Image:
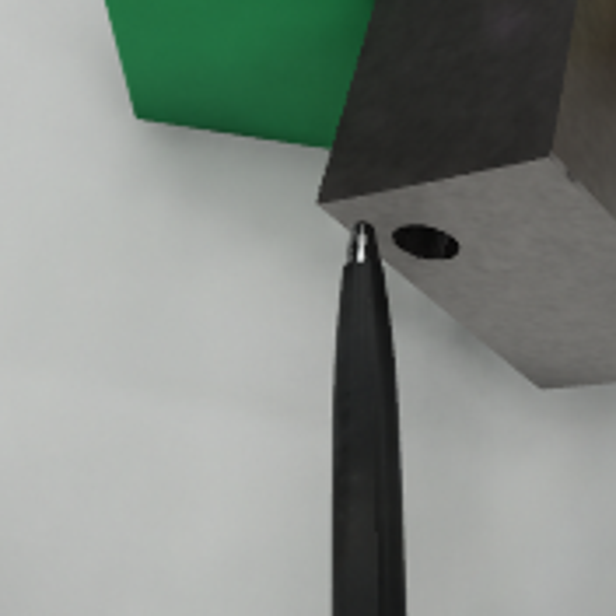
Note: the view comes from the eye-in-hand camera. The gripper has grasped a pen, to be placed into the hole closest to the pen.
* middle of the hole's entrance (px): (425, 242)
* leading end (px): (361, 226)
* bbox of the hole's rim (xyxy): [392, 224, 459, 260]
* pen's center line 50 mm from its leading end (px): (368, 578)
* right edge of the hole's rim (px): (459, 251)
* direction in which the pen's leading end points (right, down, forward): [0.00, -0.75, 0.66]
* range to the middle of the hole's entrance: 18.1 cm
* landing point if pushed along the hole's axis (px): (367, 205)
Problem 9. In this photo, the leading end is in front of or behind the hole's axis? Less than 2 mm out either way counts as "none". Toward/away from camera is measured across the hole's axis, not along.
in front
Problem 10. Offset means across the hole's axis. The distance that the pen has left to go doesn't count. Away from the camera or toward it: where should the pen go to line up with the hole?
Away from it
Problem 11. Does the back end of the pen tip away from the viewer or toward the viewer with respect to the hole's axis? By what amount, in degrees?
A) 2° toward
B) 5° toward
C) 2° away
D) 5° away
B
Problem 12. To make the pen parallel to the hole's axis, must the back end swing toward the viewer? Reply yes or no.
no
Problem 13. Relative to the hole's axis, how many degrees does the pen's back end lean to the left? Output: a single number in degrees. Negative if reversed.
-14
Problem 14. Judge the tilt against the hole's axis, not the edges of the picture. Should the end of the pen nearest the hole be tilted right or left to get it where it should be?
right
